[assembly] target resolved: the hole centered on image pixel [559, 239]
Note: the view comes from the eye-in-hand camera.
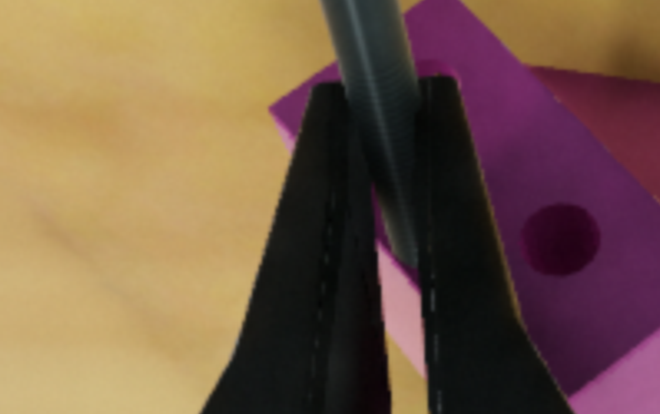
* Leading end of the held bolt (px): [423, 244]
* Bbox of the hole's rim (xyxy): [518, 203, 601, 276]
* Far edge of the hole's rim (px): [546, 205]
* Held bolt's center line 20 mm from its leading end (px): [391, 120]
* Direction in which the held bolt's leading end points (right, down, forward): [0.14, 0.61, 0.78]
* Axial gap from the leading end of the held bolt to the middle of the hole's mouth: 4 mm
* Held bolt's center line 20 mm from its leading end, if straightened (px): [373, 127]
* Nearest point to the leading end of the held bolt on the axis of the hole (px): [552, 215]
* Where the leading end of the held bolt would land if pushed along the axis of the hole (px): [433, 267]
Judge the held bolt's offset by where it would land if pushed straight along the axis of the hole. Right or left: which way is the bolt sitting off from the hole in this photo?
left
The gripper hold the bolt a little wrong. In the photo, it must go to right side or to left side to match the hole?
Right side
